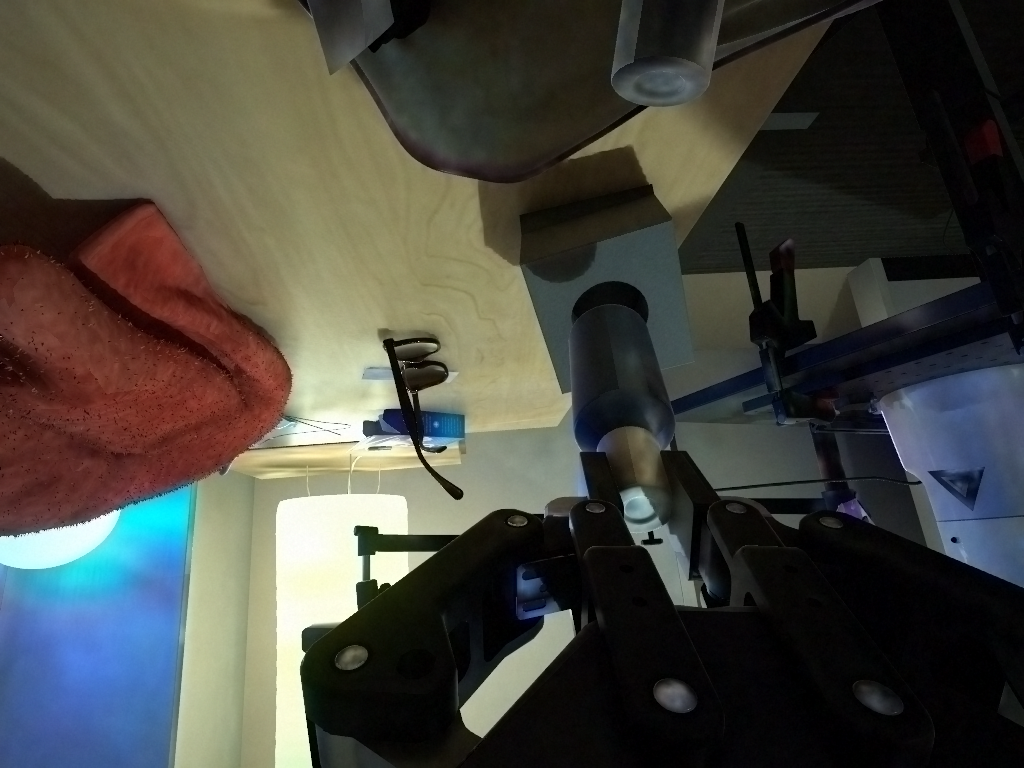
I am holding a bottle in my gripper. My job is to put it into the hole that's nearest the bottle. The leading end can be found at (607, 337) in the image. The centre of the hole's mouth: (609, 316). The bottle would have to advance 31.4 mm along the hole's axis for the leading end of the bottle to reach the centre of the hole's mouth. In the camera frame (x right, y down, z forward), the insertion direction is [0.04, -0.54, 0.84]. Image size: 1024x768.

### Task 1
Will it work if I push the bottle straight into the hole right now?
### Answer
Not yet. Move the bottle 3.3 mm right and 5.8 mm away from the camera. Then slide it straight in.
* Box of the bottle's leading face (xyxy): [569, 303, 646, 369]
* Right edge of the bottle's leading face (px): (646, 327)
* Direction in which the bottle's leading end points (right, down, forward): [0.05, -0.55, 0.83]
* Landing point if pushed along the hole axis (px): (600, 308)
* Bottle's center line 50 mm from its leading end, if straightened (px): (622, 399)
